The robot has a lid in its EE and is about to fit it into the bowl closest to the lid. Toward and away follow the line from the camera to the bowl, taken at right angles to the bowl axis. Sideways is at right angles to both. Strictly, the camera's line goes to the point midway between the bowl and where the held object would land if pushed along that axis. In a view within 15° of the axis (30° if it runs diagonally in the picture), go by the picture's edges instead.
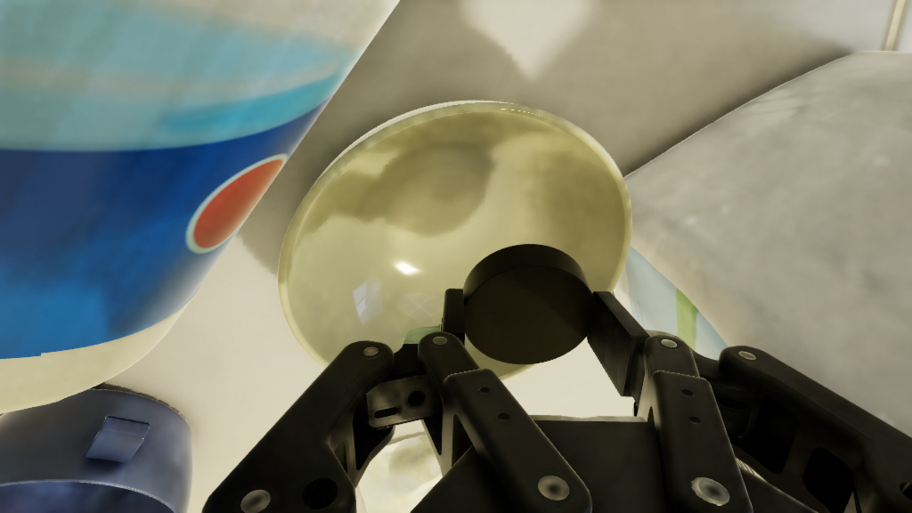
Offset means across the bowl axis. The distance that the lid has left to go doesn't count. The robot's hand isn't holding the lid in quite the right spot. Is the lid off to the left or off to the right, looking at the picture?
It's off to the right.

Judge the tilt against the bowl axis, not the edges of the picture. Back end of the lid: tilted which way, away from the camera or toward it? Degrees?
Toward the camera, 8°

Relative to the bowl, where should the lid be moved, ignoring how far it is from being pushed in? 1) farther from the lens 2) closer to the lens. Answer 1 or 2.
2

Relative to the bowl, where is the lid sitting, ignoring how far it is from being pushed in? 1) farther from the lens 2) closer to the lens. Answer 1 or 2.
1

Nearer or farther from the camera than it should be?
farther

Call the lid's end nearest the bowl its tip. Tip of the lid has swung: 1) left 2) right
2
